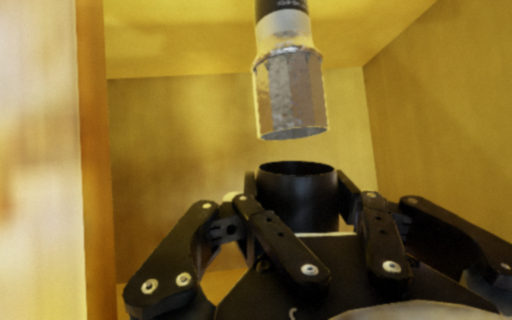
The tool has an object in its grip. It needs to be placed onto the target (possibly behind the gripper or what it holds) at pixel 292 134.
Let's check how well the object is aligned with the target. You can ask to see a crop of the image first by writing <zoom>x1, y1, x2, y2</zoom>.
<zoom>190, 100, 390, 300</zoom>
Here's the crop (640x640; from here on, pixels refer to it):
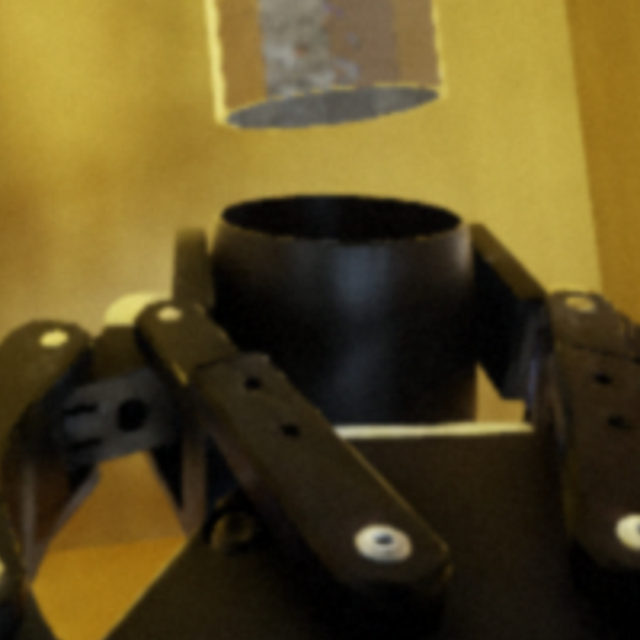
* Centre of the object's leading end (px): (337, 213)
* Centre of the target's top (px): (329, 110)
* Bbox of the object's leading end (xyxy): [214, 192, 468, 243]
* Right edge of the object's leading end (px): (466, 215)
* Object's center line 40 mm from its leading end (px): (335, 395)
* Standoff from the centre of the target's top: 23.2 mm
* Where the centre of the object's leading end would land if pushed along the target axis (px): (326, 102)
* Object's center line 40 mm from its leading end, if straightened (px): (358, 410)

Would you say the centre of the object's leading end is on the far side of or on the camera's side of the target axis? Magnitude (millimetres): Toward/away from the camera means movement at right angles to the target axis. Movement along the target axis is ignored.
Can't tell exactly from this view: probably between 18.0 mm to the camera's side and 1.0 mm to the far side. I'd look again from closer, or from another side.

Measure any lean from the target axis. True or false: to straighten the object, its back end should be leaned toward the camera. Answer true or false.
true

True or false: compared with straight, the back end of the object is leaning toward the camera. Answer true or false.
false

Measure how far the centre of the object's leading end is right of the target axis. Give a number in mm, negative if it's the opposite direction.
-0.5

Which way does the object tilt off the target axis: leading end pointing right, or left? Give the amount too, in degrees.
Right, 7°

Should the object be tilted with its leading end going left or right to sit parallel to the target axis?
Left
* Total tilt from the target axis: 15°
